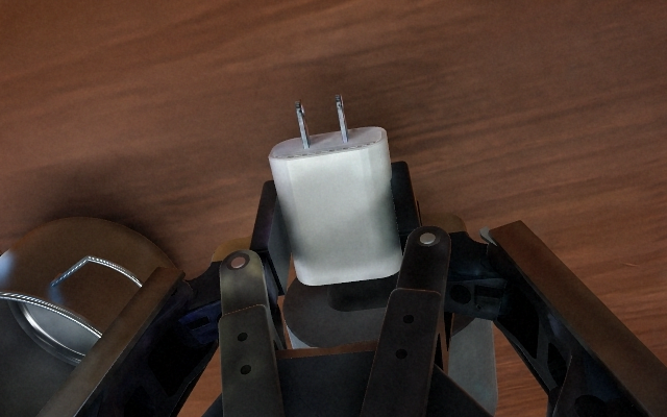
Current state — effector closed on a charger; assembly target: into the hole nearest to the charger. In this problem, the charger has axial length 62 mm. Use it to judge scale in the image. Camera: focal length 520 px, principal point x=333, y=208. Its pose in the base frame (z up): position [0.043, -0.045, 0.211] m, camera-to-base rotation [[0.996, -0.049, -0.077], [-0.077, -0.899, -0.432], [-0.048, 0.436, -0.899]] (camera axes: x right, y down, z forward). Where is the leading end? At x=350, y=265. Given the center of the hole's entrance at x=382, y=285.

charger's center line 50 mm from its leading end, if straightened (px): x=323, y=134
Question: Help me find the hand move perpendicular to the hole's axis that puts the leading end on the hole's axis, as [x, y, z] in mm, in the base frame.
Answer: [9.8, 1.1, -1.7]
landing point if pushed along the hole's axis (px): x=356, y=291
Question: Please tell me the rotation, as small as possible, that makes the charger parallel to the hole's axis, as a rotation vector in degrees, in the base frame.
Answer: [2, 0, 1]
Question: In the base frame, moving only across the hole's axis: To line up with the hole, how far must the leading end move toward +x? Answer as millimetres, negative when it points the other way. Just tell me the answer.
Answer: 10
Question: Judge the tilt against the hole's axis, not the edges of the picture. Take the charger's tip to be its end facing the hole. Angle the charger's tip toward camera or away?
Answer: away
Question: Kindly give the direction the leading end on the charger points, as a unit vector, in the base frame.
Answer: [0.10, -0.99, 0.03]
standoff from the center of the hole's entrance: 12 mm
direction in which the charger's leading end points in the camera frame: [0.18, 0.90, 0.40]
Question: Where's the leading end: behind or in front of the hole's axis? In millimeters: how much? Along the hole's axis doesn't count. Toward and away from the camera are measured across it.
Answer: in front, 1 mm
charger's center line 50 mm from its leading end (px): x=325, y=132
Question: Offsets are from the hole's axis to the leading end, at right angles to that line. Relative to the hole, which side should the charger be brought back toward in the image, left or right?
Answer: Right
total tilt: 2°
